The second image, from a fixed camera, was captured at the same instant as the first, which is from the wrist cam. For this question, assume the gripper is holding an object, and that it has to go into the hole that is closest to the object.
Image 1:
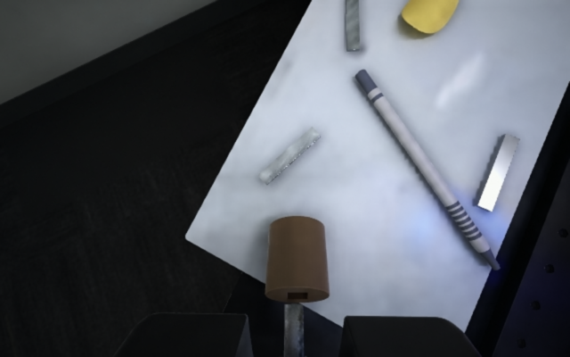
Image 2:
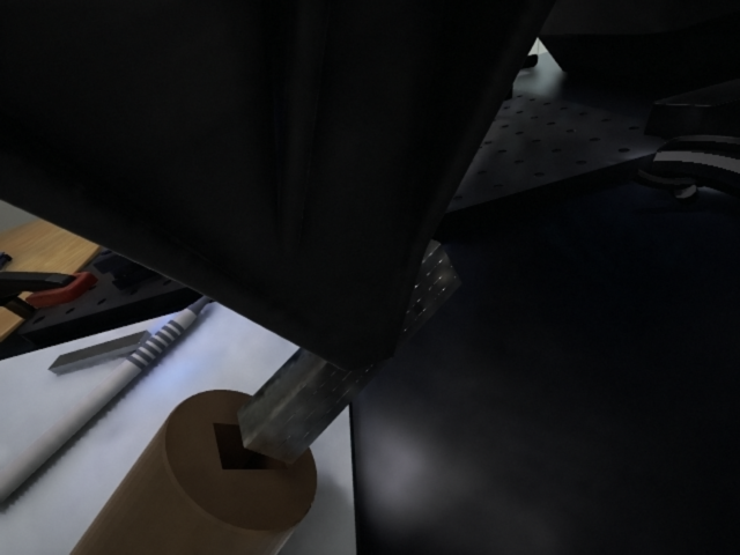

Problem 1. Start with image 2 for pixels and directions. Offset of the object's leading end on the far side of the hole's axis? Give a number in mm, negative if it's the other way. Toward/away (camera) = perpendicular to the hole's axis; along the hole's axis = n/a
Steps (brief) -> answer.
Image 2: leading end at (263, 439), hole at (250, 446)
Image 1: leading end at (293, 303), hole at (297, 295)
Let g be the gap along the axis, d the offset away from image 2's camera, and s the offset to the right in image 2
s ≈ 1.4 mm
In image 2 it looks 2.4 mm out along the axis: 0.8 g + 0.59 d - 0.01 s = 2.4
In image 1 it looks -2.2 mm across the axis (right is positive): 0.74 d - 0.67 s = -2.2
Solving: g = 4.3 mm, d = -1.7 mm
Final answer: -1.7
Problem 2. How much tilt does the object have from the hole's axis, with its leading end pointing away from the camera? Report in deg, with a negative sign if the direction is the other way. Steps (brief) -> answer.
If it were straight, the object would be seen about 55° from end-on
It's seen about 63° from end-on
Its rear end leans 63 - 55 = 8° farther from the camera, so its leading end points closer to the camera
Final answer: -8
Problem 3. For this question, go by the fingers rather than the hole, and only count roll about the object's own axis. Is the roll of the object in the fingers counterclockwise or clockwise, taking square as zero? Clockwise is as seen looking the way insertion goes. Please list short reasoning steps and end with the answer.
Across its leading end, its midline runs from (238, 430) to (285, 447)
Square in the fingers, that would run from (239, 431) to (285, 446)
So it's rolled about 2° clockwise
Final answer: Clockwise
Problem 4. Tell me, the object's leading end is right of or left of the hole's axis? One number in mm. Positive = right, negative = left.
1.4
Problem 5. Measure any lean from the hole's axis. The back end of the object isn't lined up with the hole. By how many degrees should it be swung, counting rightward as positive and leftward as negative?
-8°
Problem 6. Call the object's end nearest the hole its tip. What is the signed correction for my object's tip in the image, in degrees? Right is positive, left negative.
8°
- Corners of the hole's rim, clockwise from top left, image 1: (286, 292), (307, 292), (307, 299), (287, 299)
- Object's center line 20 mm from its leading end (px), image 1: (293, 345)
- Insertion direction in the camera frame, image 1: [0.02, -0.80, 0.59]
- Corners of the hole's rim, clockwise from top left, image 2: (212, 422), (272, 428), (287, 469), (221, 470)
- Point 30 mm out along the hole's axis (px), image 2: (327, 341)
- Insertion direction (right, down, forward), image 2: [-0.59, 0.81, 0.03]
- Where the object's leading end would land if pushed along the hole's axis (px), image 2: (252, 454)
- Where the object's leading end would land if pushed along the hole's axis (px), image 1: (293, 295)
